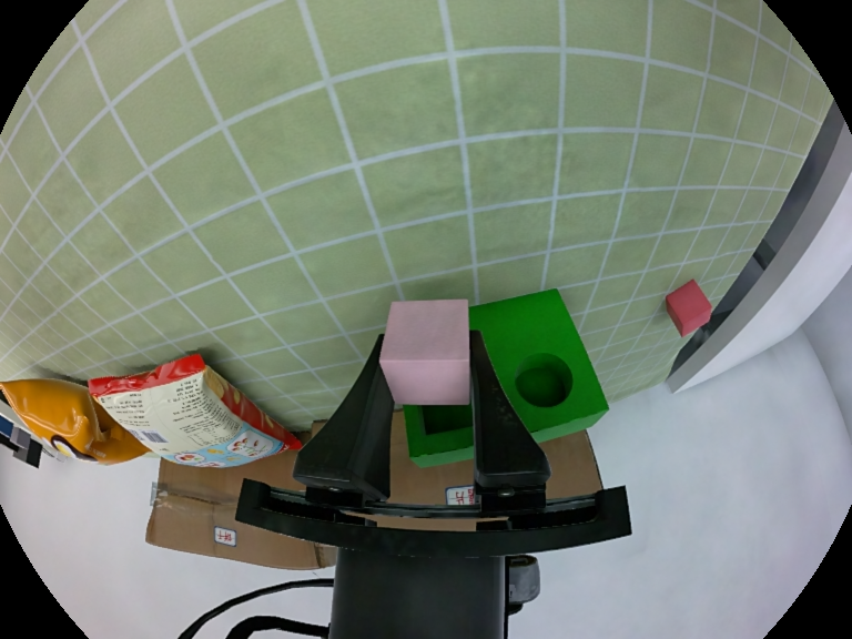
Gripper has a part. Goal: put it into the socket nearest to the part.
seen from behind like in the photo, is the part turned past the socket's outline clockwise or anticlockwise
clockwise
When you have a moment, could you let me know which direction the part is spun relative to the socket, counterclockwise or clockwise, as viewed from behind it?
Clockwise
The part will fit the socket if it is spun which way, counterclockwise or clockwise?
counterclockwise
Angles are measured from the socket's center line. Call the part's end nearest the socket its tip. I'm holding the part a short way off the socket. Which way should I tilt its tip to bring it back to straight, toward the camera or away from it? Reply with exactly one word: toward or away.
away
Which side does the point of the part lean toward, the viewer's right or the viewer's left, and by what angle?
The viewer's left, 5°
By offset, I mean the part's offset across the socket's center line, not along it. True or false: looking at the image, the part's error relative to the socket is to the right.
False
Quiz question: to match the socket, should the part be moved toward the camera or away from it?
Toward it
